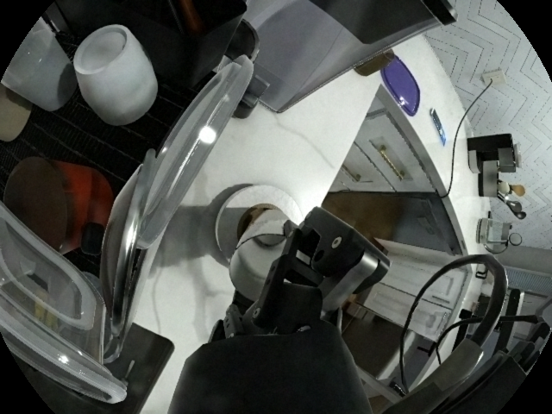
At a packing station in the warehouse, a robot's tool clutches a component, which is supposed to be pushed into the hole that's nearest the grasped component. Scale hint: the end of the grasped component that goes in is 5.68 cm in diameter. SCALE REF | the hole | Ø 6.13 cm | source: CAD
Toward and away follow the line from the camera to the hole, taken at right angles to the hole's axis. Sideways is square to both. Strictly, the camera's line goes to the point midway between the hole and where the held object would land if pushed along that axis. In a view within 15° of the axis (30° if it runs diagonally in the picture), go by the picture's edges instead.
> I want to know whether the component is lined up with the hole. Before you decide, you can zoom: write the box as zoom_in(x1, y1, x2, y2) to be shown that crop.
zoom_in(220, 130, 380, 290)
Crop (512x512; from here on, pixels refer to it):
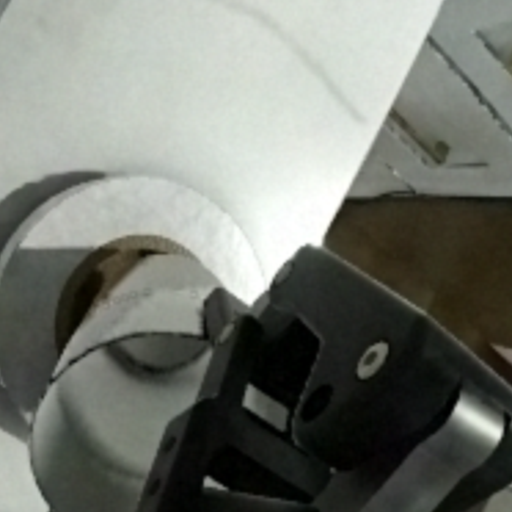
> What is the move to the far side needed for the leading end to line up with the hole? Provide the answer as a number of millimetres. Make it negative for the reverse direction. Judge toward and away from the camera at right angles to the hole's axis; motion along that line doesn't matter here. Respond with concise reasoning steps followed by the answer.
Leading end at [163, 318], hole at [141, 325]
Gap along the axis ≈ 12.7 mm
Pushed straight in, it lands at [151, 313]
Its miss has a component of 4.9 px to the far side
Scale that way ≈ 2.3 px/mm
Offset = 4.9 / 2.3 = 2.1 mm
Answer: -2.1
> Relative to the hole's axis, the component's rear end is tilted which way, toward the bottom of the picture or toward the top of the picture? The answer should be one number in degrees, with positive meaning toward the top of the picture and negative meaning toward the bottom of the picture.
-20
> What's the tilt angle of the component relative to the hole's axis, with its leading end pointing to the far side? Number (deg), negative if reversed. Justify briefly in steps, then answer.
Leading end at [163, 318]
50 mm back along its center line: [164, 376]
If it were straight, that would be at [222, 342]
The difference has a component of 33.4 px to the near side
At about 2.81 px/mm, that's 33.4 / 2.81 = 11.9 mm
Its rear end leans asin(11.9 / 50) = 14° that way, so its leading end points to the far side
Answer: 14
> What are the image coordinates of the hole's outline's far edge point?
[203, 351]
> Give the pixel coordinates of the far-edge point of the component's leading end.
[216, 346]
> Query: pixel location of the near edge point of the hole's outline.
[73, 296]
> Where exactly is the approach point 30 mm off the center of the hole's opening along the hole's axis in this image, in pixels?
[170, 338]
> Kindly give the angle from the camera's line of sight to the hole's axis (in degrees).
22°
